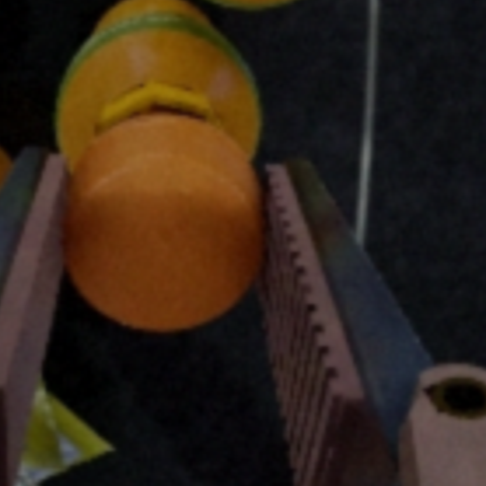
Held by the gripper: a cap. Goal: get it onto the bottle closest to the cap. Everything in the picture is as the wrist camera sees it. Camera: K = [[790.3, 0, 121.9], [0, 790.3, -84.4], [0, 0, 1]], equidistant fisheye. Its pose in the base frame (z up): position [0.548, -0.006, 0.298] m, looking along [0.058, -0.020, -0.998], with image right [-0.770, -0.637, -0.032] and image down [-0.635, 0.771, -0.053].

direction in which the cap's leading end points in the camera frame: [0.04, -0.04, 1.00]
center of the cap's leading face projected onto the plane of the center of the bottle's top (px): (162, 189)
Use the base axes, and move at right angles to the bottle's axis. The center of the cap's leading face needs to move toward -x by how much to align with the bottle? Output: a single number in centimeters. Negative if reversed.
-0.27
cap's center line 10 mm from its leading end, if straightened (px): (164, 223)
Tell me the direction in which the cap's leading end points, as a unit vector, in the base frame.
[0.05, -0.08, -1.00]
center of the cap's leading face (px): (162, 204)
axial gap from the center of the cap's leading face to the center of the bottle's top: 0.90 cm
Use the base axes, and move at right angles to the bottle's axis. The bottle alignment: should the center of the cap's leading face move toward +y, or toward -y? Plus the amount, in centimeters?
0.30 cm -y
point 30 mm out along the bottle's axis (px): (164, 222)
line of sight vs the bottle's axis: 15°
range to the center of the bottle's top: 14.2 cm
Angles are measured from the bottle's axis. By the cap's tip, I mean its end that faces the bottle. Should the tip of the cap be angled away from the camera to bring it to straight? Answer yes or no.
yes
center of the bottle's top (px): (161, 167)
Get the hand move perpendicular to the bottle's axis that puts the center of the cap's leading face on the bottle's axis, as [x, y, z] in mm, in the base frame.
[2.7, -3.0, 0.0]
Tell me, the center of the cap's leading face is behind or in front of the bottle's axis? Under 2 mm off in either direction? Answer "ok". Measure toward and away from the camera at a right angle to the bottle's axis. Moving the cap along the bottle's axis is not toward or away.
behind
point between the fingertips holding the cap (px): (163, 216)
